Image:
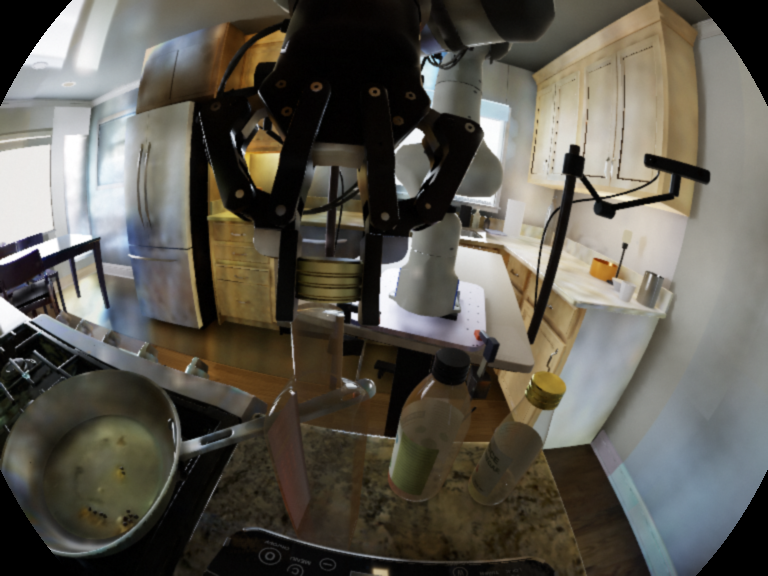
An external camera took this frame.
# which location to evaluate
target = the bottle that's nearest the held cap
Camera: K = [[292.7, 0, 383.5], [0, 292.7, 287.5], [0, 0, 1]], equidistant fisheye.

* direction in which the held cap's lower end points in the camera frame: [-0.07, 0.99, 0.14]
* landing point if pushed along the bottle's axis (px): (327, 315)
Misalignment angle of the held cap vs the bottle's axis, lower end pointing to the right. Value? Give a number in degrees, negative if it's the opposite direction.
-1
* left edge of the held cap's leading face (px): (292, 295)
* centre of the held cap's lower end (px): (327, 296)
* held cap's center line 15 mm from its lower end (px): (329, 262)
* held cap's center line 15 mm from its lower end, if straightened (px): (329, 263)
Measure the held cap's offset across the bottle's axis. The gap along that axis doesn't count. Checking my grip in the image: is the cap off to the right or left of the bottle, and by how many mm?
Right, 5 mm
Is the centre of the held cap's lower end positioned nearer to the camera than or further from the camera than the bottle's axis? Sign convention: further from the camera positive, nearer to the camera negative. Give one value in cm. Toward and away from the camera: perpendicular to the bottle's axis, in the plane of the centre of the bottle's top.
-0.1
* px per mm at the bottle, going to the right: 2.2
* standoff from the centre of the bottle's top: 0.9 cm
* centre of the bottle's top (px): (317, 313)
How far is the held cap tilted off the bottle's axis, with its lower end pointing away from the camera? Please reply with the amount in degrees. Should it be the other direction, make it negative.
-14
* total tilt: 14°
